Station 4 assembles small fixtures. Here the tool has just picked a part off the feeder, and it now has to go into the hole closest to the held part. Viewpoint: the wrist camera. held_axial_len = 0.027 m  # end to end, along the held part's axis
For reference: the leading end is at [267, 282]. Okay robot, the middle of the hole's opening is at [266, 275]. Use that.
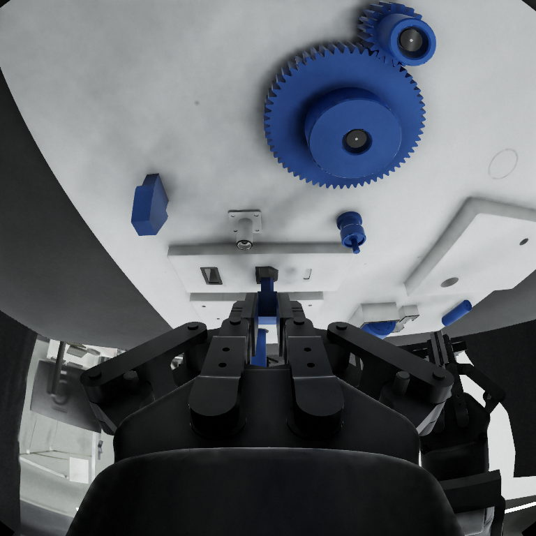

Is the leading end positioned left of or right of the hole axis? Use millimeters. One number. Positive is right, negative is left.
0.3
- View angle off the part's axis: 68°
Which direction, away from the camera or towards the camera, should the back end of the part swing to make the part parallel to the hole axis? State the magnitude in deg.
7° towards
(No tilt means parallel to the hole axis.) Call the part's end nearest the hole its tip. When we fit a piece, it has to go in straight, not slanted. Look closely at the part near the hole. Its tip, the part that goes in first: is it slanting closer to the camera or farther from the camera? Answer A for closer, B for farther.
A
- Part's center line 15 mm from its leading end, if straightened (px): [267, 302]
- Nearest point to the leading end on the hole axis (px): [266, 280]
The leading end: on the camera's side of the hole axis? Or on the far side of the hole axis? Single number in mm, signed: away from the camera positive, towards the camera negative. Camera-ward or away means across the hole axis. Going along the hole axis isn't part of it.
1.6
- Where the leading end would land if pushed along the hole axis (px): [267, 276]
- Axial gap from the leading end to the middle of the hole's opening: 4.0 mm
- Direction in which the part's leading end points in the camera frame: [0.00, -0.90, 0.43]
